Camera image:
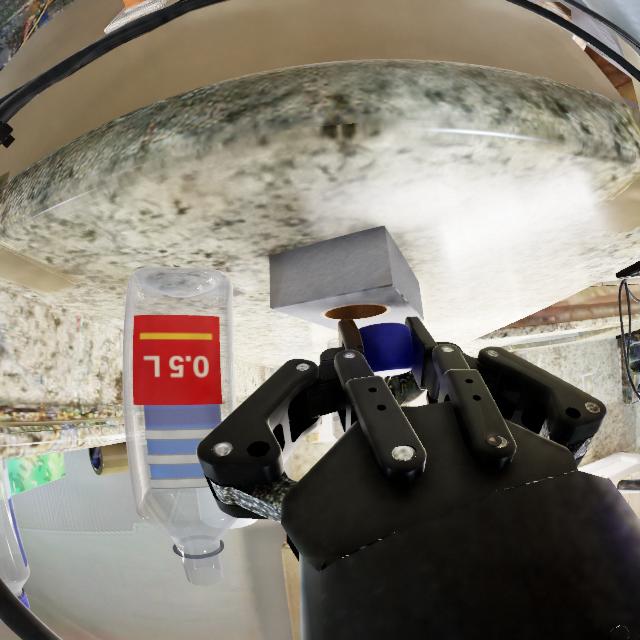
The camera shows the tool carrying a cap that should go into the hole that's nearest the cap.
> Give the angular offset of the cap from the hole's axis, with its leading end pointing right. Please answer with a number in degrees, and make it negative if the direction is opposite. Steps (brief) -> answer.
Leading end at (380, 329)
20 mm back along its center line: (384, 368)
If it were straight, that would be at (383, 368)
The difference has a component of 0.3 px right
At about 1.97 px/mm, that's 0.3 / 1.97 = 0.2 mm
Its back end leans asin(0.2 / 20) = 1° that way, so its leading end points left
=> -1
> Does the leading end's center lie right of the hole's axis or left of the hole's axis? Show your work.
Leading end at (380, 329), hole at (355, 312)
Gap along the axis ≈ 10.4 mm
Pushed straight in, it lands at (378, 310)
Its miss has a component of 22.8 px right
Scale that way ≈ 1.9 px/mm
Offset = 22.8 / 1.9 = 12.0 mm
=> Right
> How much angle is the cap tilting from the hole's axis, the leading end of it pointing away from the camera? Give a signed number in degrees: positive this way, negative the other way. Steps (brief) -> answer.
If it were straight, the cap would be seen about 80° from end-on
It's seen about 76° from end-on
Its back end leans 80 - 76 = 4° closer to the camera, so its leading end points farther from the camera
=> +4
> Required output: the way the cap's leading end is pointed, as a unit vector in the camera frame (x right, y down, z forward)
[-0.06, -0.96, 0.29]
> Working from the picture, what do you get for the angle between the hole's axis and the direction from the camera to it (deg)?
77
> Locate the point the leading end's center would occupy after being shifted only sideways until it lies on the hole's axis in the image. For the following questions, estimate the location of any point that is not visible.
(357, 332)
